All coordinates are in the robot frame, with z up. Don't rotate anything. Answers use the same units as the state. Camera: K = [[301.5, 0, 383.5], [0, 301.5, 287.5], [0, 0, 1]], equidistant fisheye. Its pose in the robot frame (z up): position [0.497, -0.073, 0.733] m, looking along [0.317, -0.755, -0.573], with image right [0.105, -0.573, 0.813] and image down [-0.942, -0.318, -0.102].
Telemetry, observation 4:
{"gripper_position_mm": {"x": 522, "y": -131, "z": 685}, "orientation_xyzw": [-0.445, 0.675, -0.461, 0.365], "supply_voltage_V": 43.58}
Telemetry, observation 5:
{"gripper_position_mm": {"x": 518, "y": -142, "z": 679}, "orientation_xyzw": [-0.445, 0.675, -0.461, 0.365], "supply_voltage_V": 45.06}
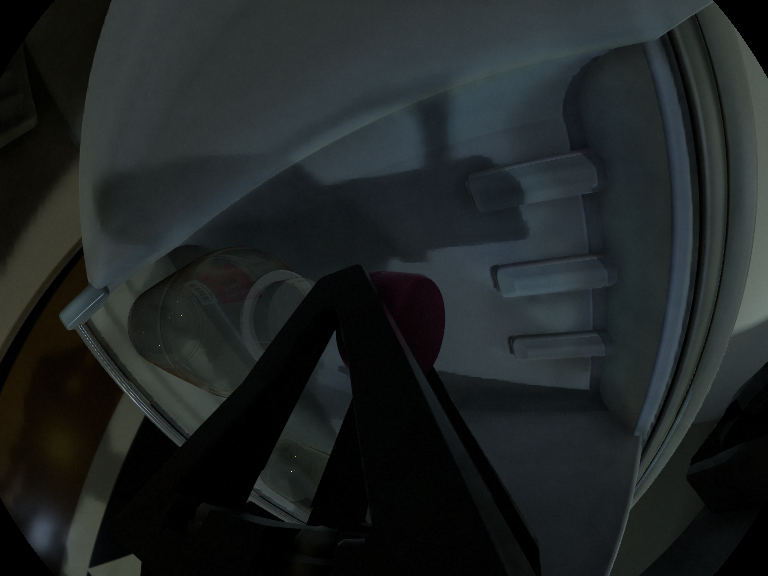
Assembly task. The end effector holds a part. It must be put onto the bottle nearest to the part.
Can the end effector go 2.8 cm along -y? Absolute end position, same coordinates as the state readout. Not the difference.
{"x": 518, "y": -170, "z": 679}
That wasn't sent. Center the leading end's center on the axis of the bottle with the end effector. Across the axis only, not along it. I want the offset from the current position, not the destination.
{"x": -2, "y": 13, "z": 0}
